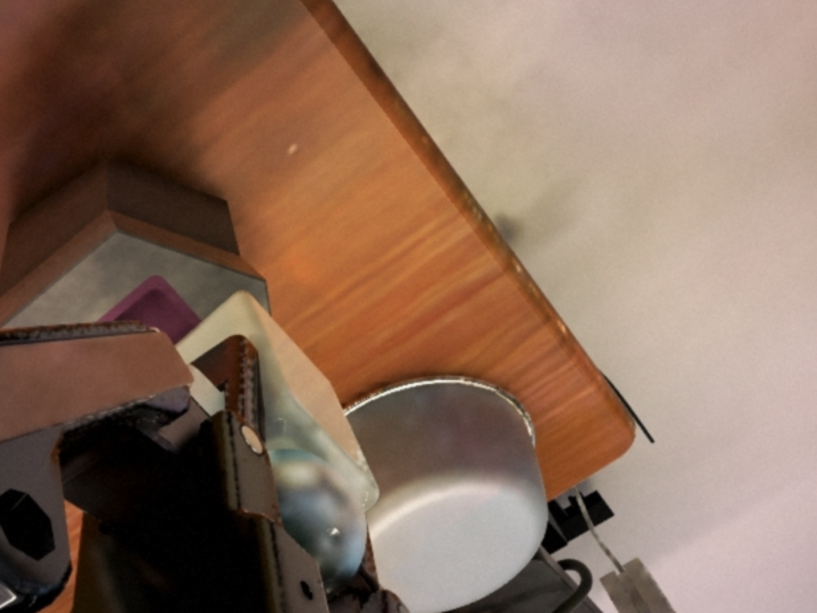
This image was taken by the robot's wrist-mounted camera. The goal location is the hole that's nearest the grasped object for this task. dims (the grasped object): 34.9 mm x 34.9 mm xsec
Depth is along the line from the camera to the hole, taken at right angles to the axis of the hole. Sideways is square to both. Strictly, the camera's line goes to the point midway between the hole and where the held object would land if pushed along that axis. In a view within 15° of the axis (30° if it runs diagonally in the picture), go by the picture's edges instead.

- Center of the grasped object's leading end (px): (235, 384)
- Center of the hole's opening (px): (148, 380)
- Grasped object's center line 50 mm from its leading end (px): (269, 480)
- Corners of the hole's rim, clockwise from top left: (43, 379), (155, 284), (244, 382), (140, 471)
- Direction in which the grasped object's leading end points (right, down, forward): [-0.23, -0.30, 0.93]
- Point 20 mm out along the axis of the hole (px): (157, 409)
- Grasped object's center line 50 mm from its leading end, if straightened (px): (293, 478)
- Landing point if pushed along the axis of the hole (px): (214, 350)
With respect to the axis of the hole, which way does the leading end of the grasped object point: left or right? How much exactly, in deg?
Right, 4.8°
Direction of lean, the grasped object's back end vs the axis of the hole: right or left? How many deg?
Left, 4.8°
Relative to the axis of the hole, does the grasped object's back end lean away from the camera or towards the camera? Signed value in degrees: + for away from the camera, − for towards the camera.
-2.1
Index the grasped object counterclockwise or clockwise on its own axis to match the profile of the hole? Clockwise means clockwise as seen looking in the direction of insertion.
Clockwise
